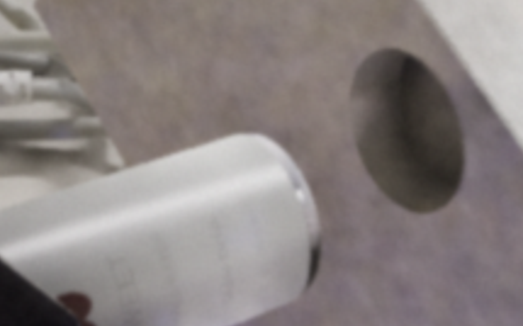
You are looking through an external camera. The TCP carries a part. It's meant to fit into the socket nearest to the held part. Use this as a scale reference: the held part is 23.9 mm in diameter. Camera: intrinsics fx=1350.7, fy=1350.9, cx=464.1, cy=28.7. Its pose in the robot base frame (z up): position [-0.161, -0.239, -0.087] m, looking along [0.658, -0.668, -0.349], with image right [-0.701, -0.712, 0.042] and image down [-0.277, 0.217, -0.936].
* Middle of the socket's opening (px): (404, 131)
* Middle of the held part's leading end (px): (278, 212)
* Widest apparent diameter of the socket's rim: 171 px
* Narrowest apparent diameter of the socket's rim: 105 px
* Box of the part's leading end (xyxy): [233, 130, 326, 292]
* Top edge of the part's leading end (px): (250, 132)
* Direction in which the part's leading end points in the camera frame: [0.76, -0.22, 0.61]
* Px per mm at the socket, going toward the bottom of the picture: 6.9
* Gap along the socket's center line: 21.7 mm
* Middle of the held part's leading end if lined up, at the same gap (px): (285, 174)
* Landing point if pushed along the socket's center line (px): (395, 167)

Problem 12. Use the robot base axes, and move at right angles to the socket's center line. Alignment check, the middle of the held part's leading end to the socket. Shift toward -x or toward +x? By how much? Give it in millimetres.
-x, 1.7 mm

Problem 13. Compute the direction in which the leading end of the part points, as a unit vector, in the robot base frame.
[-0.07, -1.00, 0.03]

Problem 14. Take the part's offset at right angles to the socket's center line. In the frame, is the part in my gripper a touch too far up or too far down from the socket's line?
down

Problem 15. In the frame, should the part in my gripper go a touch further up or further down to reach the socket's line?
up

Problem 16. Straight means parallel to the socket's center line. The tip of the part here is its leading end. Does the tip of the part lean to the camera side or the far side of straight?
It leans to the camera side, by 4°.

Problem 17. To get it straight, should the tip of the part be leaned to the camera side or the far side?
Lean it 4° to the far side.

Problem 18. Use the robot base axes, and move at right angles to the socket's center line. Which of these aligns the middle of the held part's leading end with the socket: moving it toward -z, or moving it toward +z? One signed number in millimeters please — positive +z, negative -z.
6.5

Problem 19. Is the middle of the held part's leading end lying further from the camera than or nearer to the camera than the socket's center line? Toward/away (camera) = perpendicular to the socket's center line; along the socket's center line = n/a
Further

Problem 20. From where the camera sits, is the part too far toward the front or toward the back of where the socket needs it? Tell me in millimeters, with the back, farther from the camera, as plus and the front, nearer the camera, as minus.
+5.0 mm
